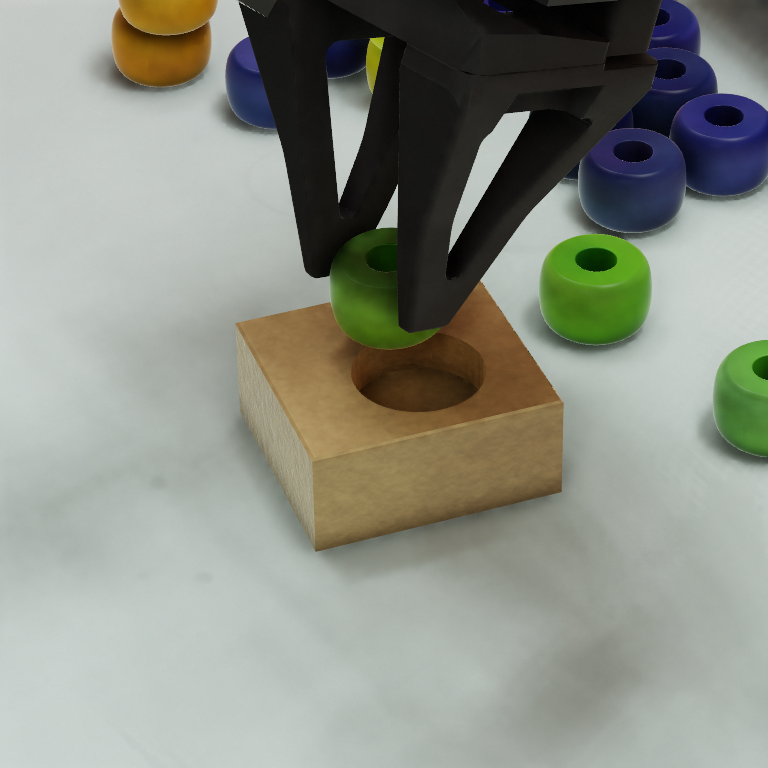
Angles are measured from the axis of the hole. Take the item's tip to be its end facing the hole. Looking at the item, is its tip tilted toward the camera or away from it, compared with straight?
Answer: away
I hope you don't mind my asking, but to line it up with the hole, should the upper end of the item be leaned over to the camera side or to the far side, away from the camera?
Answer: Far side
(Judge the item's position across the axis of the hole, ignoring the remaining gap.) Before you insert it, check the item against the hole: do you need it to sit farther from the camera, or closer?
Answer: Closer
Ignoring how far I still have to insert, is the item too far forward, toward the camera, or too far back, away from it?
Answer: It's too far back.
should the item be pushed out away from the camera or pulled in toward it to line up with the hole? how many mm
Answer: pulled in toward the camera, 11.9 mm
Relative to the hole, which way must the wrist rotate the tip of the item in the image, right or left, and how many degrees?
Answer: Left, 2 degrees
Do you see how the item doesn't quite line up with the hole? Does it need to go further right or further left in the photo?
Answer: It needs to go further right.
